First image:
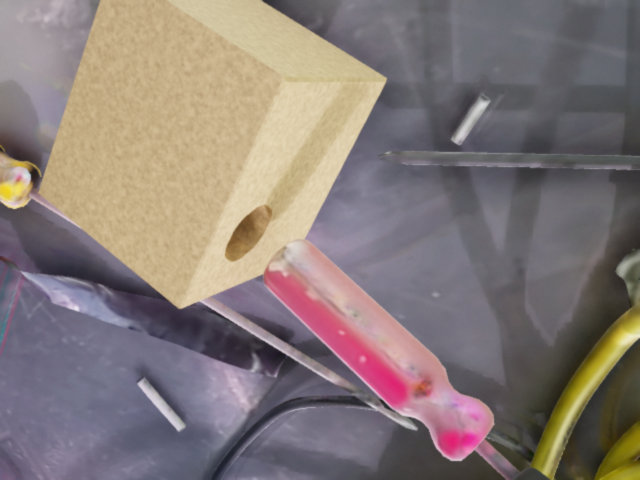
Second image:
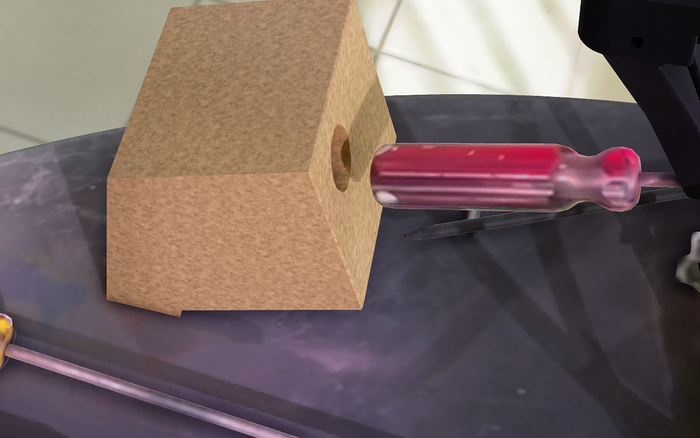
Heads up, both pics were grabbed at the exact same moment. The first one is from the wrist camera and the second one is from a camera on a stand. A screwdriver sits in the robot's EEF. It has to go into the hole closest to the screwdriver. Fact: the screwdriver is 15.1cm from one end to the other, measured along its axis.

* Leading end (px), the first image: x=278, y=255
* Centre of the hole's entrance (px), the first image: x=249, y=233
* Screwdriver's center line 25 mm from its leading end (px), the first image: x=347, y=320
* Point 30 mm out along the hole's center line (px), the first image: x=340, y=301
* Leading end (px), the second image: x=374, y=175
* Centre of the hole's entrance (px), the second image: x=341, y=158
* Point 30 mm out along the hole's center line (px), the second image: x=455, y=153
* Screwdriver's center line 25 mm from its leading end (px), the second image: x=467, y=176
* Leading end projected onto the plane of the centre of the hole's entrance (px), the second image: x=343, y=176
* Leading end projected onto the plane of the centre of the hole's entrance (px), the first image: x=254, y=237
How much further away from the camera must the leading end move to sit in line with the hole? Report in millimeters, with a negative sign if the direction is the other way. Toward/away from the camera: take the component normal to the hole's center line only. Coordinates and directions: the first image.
-5
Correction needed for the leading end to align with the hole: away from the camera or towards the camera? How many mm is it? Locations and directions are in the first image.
Towards, 5 mm
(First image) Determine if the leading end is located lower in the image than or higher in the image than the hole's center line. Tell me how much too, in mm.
0 mm
